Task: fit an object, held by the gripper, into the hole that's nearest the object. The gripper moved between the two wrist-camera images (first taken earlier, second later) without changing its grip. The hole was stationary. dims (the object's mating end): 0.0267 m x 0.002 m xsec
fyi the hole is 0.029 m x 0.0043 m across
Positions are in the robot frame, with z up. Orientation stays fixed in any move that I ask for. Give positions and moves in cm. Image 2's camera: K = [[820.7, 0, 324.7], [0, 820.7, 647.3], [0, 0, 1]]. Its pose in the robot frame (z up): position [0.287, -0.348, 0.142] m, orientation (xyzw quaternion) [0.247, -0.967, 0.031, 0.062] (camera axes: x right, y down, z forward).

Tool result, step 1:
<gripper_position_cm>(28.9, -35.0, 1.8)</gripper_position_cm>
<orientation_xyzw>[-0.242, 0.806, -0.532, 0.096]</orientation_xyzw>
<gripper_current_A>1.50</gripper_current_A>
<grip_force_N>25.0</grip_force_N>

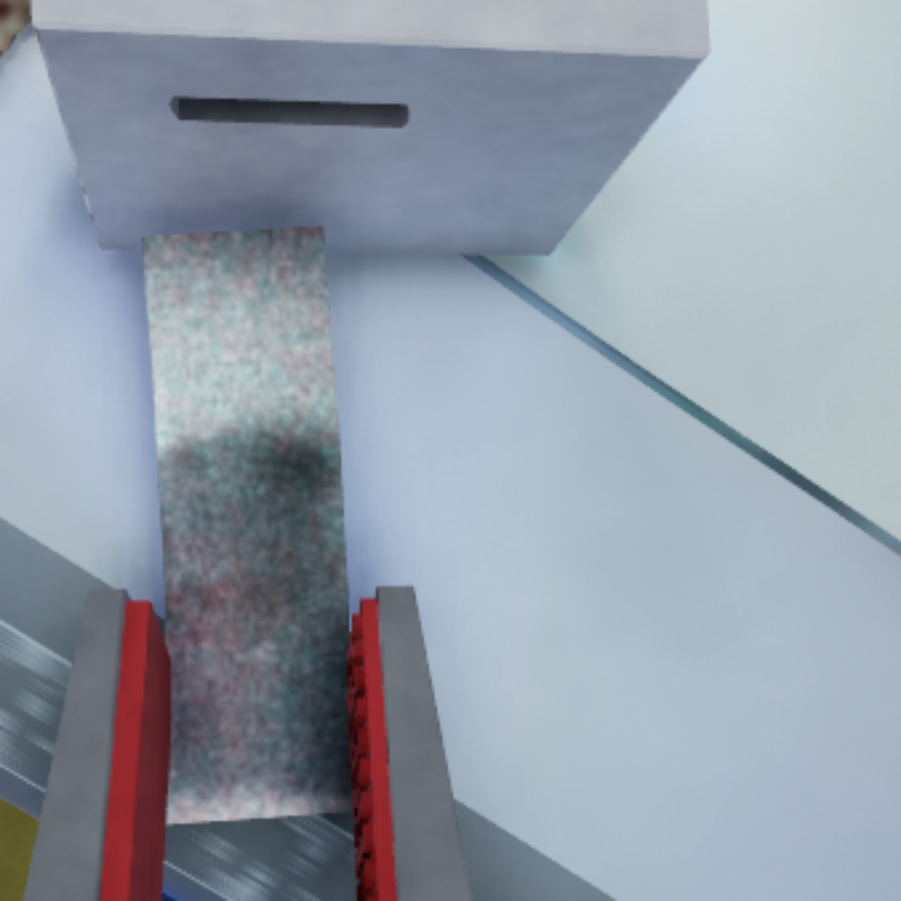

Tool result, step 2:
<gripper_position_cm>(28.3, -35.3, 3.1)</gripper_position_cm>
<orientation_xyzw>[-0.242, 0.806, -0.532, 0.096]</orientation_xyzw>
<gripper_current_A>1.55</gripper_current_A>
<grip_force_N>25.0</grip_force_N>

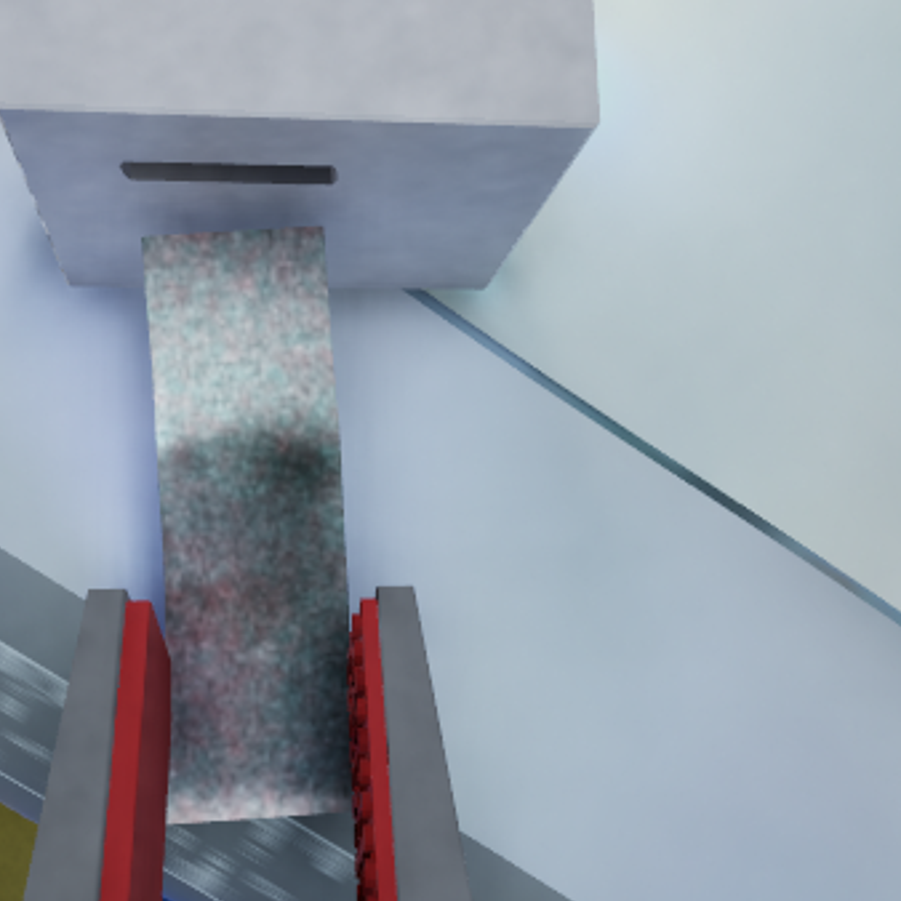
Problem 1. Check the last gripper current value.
1.55 A
